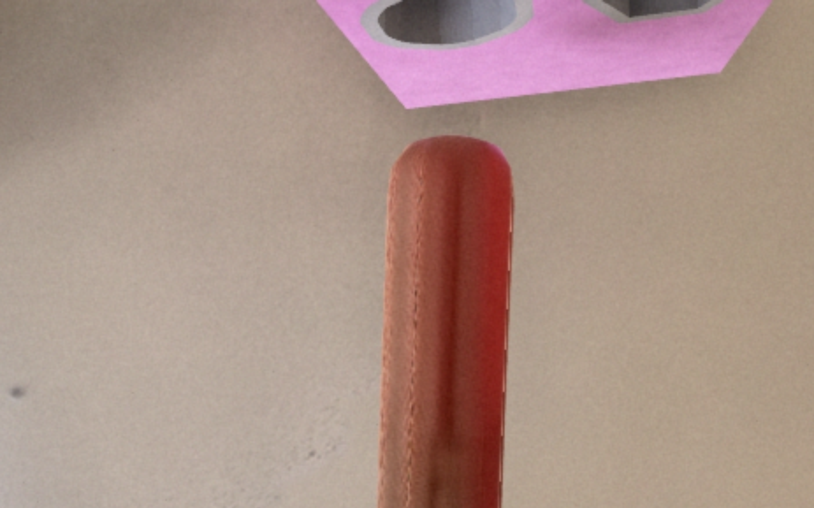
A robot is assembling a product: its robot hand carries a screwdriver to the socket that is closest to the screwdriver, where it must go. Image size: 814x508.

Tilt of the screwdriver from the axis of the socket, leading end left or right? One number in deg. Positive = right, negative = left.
+6
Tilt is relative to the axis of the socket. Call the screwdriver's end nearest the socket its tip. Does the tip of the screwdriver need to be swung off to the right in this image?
No.
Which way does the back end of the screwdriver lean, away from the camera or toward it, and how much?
Toward the camera, 8 degrees.
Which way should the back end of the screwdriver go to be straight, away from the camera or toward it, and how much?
Away from the camera, 8 degrees.
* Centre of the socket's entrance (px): (447,19)
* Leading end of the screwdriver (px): (454,140)
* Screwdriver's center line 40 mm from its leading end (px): (443,423)
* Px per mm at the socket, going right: 7.3
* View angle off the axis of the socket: 70°
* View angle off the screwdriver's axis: 71°
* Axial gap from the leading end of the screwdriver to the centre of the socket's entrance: 16.0 mm
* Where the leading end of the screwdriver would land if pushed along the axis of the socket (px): (445,18)
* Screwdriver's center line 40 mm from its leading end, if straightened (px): (473,419)
